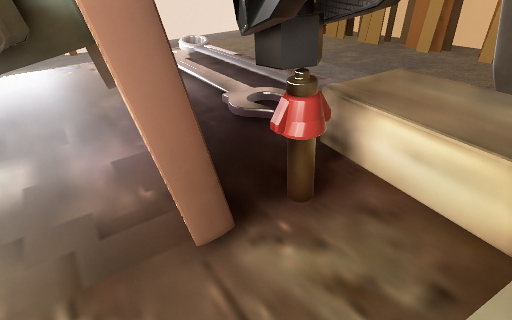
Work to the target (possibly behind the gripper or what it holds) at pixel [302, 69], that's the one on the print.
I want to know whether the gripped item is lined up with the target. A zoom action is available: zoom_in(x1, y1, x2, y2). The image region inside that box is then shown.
zoom_in(220, 0, 320, 100)
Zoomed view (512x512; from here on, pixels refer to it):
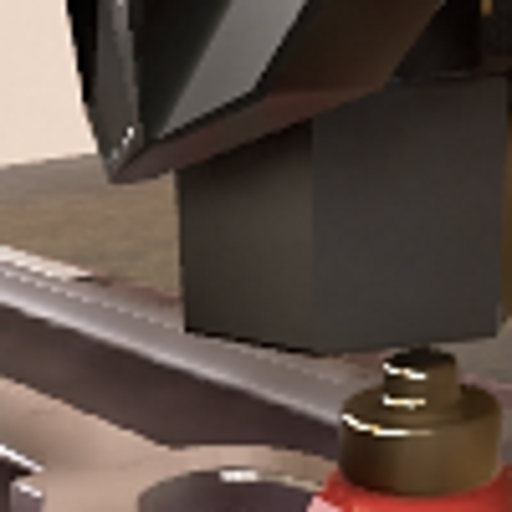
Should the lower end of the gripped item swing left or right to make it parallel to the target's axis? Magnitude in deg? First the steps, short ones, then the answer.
Lower end at (355, 317)
10 mm back along its center line: (355, 166)
If it were straight, that would be at (355, 167)
The difference has a component of 0.5 px right
At about 14.88 px/mm, that's 0.5 / 14.88 = 0.0 mm
Its top leans asin(0.0 / 10) = 0° that way
=> 0°
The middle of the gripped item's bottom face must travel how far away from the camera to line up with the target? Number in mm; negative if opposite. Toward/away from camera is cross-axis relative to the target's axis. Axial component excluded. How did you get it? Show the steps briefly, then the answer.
Lower end at (355, 317), target at (420, 356)
Gap along the axis ≈ 0.6 mm
Pushed straight on, it lands at (355, 325)
Its miss has a component of 32.2 px farther from the camera
Scale that way ≈ 3.83 px/mm
Offset = 32.2 / 3.83 = 8.4 mm
=> -8.4
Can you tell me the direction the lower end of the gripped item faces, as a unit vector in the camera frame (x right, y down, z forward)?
[0.05, 0.88, 0.48]
